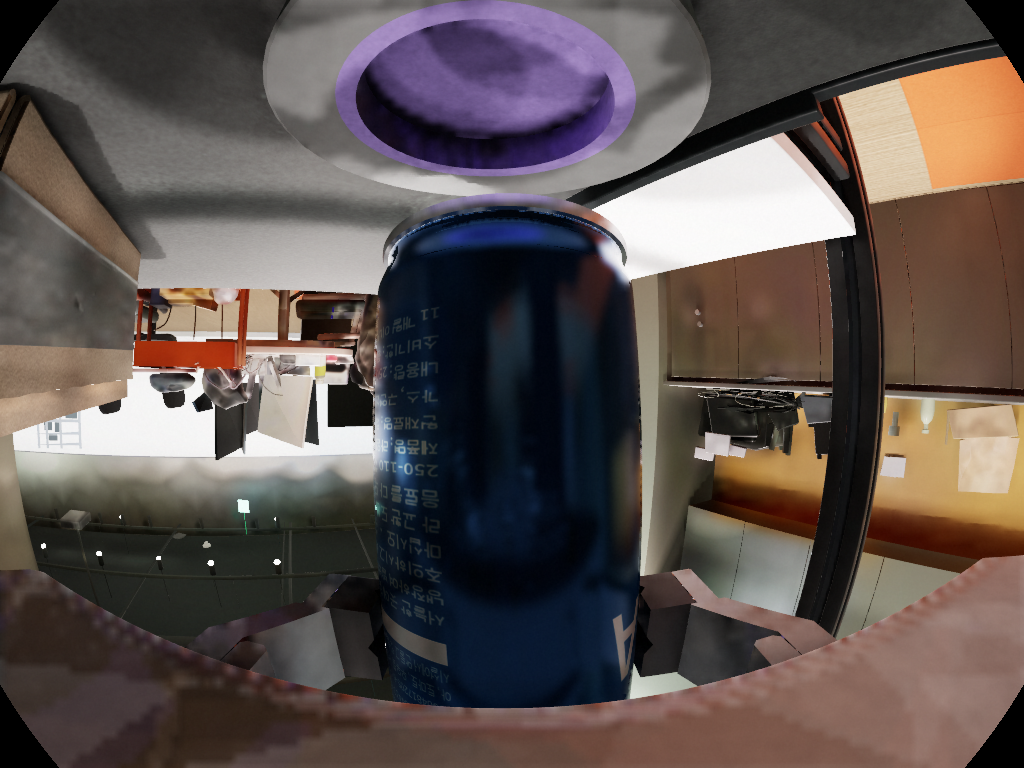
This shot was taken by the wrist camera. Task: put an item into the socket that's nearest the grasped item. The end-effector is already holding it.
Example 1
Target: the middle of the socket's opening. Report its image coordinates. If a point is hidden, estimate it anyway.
[484, 111]
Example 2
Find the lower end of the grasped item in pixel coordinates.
[505, 257]
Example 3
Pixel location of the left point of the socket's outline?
[360, 117]
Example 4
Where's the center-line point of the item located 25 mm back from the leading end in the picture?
[506, 371]
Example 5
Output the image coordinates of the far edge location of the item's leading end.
[501, 296]
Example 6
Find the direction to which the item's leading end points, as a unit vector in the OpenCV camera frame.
[-0.01, -0.99, 0.12]
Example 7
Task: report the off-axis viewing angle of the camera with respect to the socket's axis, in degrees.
53
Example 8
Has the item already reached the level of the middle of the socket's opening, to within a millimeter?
No
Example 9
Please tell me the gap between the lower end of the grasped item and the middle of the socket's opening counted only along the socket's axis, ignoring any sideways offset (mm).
33.4
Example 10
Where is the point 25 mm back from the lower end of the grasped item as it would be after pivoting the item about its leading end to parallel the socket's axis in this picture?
[503, 373]
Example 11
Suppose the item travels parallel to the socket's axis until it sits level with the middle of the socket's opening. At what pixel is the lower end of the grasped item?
[507, 129]
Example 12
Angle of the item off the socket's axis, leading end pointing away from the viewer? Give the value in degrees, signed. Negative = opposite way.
8
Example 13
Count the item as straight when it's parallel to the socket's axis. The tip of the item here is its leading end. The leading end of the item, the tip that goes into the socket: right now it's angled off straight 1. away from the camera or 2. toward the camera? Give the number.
1
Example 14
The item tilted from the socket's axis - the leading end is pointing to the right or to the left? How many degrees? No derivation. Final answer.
1° left
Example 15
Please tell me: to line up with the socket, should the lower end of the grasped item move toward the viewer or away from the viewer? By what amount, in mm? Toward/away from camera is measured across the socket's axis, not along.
7.4 mm toward
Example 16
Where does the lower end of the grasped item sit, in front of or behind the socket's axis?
Behind
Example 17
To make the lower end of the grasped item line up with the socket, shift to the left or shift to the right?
Left
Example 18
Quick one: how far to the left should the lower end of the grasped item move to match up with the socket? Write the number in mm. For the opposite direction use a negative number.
5.5
